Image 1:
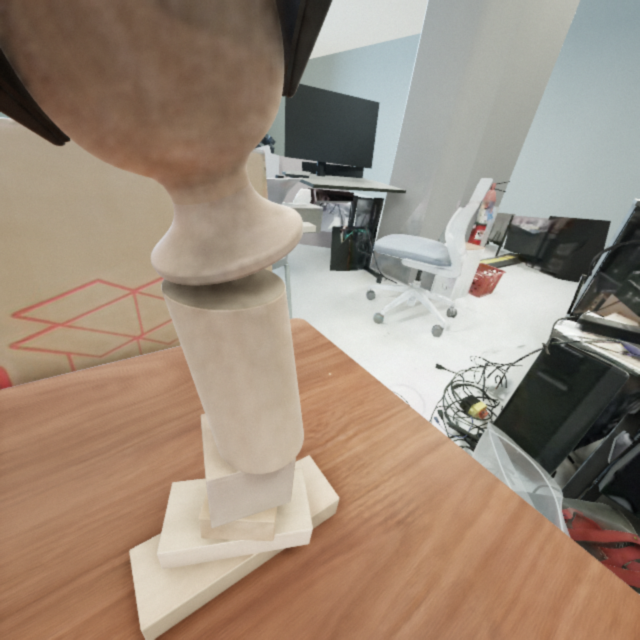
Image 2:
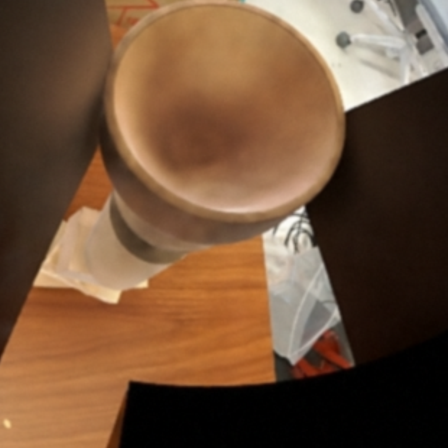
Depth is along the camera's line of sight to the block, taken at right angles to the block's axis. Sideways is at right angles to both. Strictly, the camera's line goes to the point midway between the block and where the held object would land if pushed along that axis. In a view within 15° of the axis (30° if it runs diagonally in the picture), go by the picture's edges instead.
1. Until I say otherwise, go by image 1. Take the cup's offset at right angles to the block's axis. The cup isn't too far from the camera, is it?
Yes, it is.

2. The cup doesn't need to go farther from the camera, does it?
No, it doesn't.

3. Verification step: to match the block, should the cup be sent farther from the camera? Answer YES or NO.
NO

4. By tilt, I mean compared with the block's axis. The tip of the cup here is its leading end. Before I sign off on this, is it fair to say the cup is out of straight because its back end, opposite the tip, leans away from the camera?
No

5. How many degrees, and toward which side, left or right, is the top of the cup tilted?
17.9 degrees, left

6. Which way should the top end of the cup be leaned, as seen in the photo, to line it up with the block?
Right

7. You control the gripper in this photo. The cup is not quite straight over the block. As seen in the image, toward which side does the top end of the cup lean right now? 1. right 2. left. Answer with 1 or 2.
2

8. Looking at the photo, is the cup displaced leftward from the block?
No

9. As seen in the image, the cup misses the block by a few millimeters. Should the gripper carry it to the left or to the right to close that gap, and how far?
To the left, 1.6 mm
